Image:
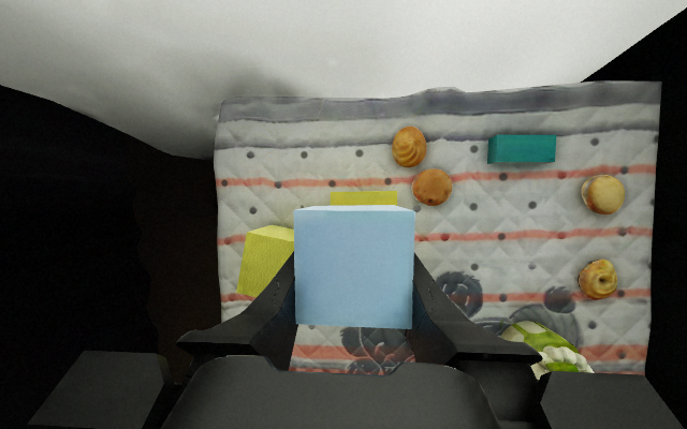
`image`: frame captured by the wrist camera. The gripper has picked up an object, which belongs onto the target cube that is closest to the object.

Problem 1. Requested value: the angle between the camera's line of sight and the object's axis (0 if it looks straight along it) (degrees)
12°

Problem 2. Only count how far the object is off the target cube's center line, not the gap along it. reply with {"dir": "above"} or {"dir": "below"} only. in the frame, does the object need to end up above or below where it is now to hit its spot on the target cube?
{"dir": "above"}

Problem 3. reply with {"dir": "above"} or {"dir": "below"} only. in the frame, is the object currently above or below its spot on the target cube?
{"dir": "below"}

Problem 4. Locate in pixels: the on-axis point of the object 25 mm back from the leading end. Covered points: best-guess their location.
[353, 253]

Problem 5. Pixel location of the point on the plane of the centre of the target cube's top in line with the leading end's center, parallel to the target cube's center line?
[354, 237]

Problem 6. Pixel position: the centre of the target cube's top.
[363, 224]

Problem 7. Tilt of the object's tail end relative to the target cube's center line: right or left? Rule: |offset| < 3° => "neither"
neither

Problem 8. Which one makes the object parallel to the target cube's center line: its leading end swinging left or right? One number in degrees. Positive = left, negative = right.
0

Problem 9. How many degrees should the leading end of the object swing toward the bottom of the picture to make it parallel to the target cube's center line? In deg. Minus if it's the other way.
1

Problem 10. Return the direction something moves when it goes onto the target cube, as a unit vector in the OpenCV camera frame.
[0.05, -0.06, 1.00]

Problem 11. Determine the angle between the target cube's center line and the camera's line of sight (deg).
6°

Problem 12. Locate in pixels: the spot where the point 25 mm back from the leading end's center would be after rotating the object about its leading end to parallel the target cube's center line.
[353, 252]

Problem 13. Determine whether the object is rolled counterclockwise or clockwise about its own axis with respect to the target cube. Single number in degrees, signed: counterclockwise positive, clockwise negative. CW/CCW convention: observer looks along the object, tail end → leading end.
0

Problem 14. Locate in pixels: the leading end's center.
[354, 244]

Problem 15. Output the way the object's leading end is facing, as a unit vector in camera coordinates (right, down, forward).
[0.05, -0.08, 1.00]

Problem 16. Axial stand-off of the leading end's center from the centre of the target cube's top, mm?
Unclear when looking along the axis: roughly 27 to 48 mm. A side view would help.

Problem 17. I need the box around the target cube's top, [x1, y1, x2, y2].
[329, 190, 397, 257]
